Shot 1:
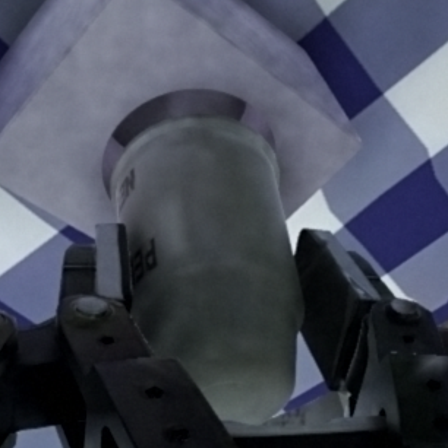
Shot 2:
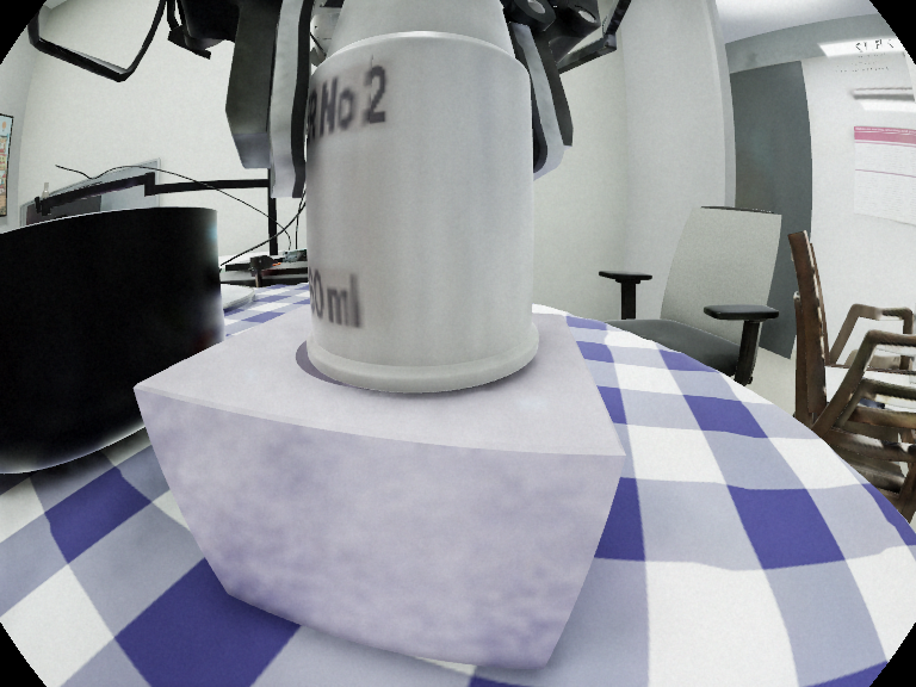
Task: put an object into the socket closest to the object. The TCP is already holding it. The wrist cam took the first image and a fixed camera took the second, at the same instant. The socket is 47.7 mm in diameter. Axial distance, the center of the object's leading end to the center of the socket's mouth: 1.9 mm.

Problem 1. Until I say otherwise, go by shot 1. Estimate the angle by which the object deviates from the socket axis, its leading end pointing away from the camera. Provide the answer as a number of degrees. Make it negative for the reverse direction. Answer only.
-2

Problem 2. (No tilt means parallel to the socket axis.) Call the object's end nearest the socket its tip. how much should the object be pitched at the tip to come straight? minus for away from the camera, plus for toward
-2°

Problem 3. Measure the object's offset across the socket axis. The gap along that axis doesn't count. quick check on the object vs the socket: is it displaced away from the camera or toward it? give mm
away from the camera, 4.4 mm

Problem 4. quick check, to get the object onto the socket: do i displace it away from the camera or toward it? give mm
toward the camera, 4.4 mm

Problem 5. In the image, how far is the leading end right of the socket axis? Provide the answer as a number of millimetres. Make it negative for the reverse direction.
+0.2

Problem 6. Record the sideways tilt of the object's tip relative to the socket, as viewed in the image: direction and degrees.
Right, 3°

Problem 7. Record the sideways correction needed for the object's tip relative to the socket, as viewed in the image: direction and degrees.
Left, 3°
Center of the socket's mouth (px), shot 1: [190, 167]
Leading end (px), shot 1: [195, 184]
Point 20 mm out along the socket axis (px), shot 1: [200, 212]
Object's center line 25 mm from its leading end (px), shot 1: [204, 247]
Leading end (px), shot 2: [422, 338]
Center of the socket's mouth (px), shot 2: [409, 342]
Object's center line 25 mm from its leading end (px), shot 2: [419, 210]
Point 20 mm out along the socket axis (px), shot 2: [407, 246]
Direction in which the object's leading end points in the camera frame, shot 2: [0.00, 0.93, 0.37]
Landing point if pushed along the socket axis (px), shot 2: [422, 347]
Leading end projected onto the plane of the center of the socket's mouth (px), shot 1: [194, 179]
